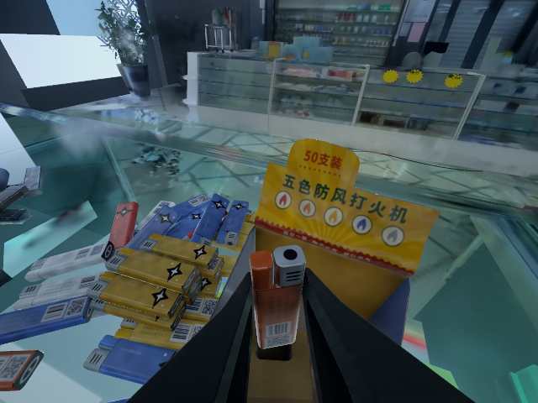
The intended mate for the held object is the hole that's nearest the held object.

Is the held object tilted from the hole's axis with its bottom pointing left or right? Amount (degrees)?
Right, 4 deg
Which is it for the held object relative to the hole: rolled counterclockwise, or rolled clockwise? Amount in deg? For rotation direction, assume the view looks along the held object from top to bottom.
Counterclockwise, 11 deg
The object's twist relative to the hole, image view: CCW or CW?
CCW
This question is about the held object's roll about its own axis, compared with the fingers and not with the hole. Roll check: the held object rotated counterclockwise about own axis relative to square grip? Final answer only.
Yes
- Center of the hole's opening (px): [274, 349]
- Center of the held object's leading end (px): [276, 336]
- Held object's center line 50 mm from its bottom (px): [276, 295]
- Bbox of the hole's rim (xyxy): [255, 338, 292, 361]
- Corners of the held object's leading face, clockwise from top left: [256, 330], [292, 323], [296, 342], [258, 350]
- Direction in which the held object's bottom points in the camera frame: [0.02, 0.80, 0.60]
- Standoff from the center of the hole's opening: 2.14 cm
